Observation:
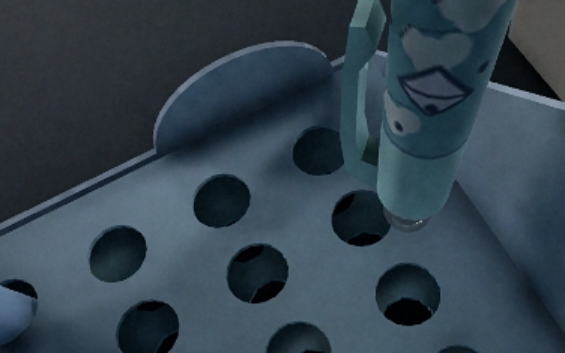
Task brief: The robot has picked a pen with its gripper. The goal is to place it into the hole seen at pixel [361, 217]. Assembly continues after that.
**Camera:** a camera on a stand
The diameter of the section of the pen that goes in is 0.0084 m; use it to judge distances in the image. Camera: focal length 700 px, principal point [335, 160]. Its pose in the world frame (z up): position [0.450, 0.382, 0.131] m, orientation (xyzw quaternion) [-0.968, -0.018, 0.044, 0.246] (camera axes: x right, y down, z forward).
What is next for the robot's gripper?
Swing the pen's top 3° left and 6° away from the camera, pivoting on its leading end. Move the pen 8 mm left and 4 mm away from the camera. Then push it straight in.

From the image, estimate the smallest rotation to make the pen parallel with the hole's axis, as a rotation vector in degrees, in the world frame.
[-6, -3, 0]

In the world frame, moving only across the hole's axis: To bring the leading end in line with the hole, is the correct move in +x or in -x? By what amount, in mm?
-x, 9 mm

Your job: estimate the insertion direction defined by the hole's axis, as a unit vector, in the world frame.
[0.00, 0.00, -1.00]
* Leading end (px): [407, 211]
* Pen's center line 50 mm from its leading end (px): [439, 62]
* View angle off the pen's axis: 19°
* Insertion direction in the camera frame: [0.08, 0.48, 0.88]

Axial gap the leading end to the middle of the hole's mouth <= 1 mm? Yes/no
No
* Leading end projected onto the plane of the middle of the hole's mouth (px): [406, 237]
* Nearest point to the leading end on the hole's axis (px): [358, 190]
